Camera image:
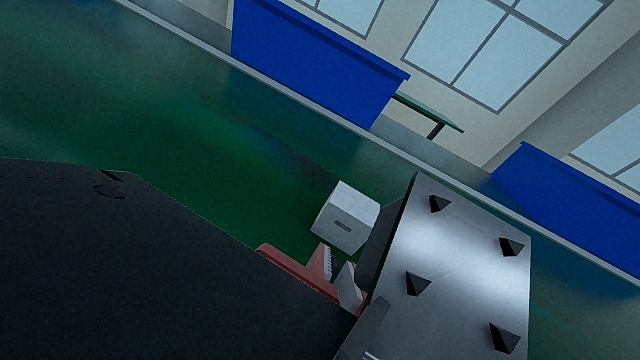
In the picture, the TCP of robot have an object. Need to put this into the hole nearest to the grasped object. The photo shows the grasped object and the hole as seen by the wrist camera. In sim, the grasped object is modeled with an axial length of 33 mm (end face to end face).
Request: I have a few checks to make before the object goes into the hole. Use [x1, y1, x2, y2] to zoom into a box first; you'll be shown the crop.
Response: [290, 190, 390, 290]
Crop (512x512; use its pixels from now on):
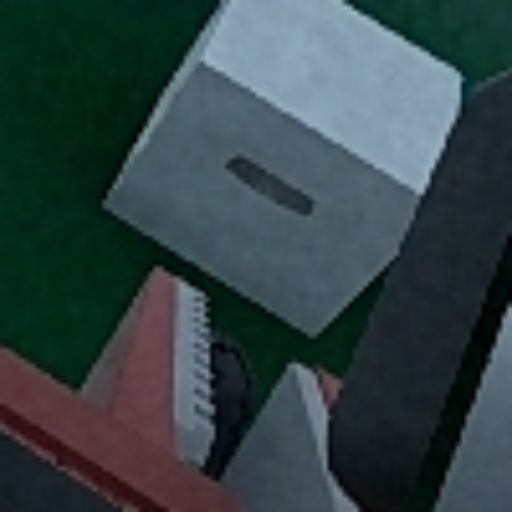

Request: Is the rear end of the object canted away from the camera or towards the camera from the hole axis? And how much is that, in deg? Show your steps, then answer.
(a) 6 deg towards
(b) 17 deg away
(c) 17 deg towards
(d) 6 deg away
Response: If it were straight, the object would be seen about 52° from end-on
It's seen about 69° from end-on
Its rear end leans 69 - 52 = 17° away from the camera, so its leading end points towards the camera
=> b

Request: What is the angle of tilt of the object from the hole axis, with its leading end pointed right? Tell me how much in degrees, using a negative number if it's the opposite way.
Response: 5

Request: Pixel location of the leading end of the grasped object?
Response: (225, 332)

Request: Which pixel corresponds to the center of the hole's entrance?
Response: (269, 186)

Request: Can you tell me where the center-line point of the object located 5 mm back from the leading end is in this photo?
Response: (210, 366)

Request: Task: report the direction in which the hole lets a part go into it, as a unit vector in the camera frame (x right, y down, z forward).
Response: [0.32, -0.46, 0.83]

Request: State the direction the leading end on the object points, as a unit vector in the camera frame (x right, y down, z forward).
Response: [0.44, -0.66, 0.61]

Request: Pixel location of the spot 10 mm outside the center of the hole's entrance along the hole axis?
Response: (255, 229)

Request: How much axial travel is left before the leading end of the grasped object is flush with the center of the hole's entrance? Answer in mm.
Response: 32.7 mm

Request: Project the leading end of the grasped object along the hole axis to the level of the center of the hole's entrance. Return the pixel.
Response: (278, 174)

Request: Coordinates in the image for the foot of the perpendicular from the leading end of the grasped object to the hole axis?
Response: (215, 345)

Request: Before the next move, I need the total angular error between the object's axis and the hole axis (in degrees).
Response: 18 deg
